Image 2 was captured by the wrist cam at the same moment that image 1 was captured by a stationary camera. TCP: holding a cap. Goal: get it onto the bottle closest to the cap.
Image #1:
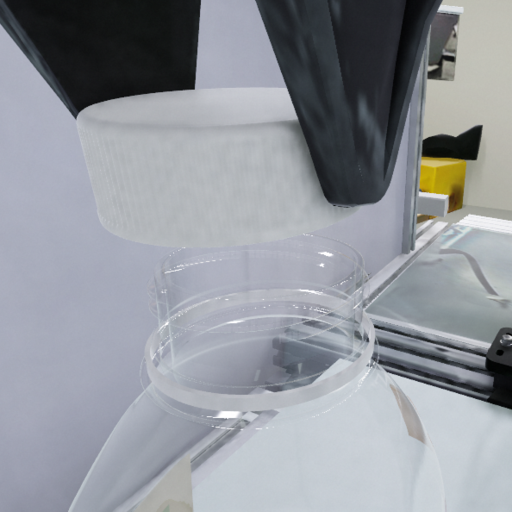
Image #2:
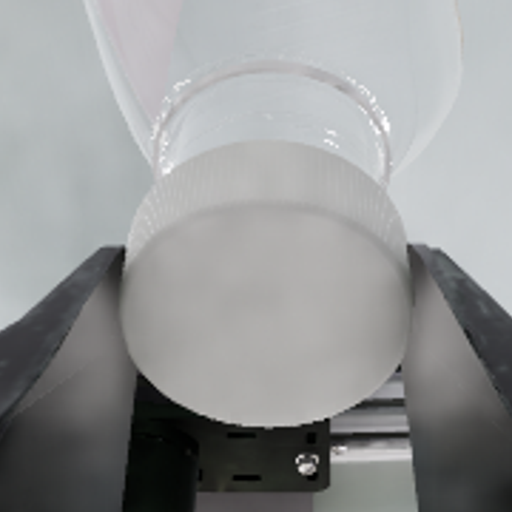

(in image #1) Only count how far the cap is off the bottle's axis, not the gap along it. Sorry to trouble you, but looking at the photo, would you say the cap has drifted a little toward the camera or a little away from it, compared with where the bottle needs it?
toward
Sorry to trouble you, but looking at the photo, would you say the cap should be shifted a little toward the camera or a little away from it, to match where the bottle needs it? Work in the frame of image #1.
away
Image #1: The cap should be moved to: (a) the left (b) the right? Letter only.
b
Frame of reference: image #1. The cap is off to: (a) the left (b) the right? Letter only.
a
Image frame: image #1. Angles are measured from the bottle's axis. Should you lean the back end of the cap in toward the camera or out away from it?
away
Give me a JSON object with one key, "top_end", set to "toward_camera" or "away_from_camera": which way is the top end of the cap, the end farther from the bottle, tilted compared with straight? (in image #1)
{"top_end": "toward_camera"}
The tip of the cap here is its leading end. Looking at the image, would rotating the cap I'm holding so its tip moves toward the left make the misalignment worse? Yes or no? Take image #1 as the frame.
No
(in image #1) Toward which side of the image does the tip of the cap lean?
Right
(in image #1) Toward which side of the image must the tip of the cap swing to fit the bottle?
Left
